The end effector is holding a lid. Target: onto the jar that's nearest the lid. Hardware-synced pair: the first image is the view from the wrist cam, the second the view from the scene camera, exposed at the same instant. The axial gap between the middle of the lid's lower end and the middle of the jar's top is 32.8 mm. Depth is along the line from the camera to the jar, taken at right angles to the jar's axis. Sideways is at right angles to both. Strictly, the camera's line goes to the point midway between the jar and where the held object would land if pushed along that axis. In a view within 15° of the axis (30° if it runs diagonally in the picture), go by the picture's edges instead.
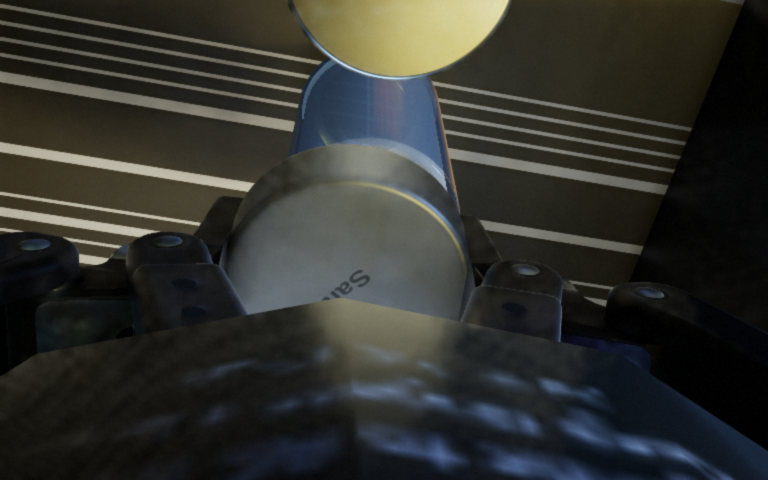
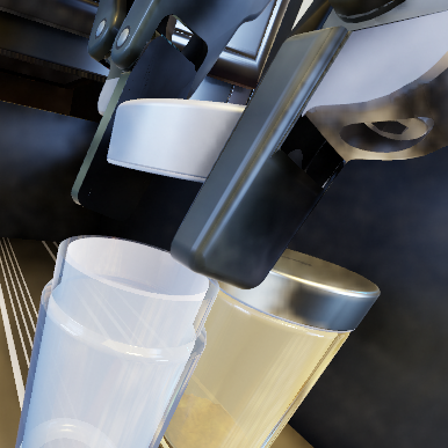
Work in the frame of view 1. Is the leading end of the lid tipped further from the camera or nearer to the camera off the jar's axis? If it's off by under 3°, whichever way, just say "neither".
neither
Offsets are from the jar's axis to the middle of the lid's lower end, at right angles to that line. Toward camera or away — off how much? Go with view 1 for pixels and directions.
14.1 mm toward the camera.
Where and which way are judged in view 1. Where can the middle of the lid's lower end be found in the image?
[349, 248]
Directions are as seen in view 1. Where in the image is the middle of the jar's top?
[368, 227]
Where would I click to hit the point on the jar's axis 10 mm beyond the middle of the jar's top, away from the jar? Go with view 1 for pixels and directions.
[368, 249]
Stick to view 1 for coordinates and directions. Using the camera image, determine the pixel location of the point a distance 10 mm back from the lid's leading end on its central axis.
[347, 278]
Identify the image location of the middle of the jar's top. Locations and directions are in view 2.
[123, 300]
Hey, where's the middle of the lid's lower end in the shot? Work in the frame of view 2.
[193, 176]
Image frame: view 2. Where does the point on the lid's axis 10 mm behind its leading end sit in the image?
[208, 132]
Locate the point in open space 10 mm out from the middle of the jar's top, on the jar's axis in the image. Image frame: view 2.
[134, 266]
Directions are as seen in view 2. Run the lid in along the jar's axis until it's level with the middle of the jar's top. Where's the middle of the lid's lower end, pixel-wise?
[153, 290]
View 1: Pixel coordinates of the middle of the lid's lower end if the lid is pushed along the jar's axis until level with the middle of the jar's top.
[352, 172]
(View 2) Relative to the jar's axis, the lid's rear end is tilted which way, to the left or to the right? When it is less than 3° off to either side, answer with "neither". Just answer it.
neither
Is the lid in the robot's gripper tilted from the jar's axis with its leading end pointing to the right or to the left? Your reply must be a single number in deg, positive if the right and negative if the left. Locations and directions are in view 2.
1
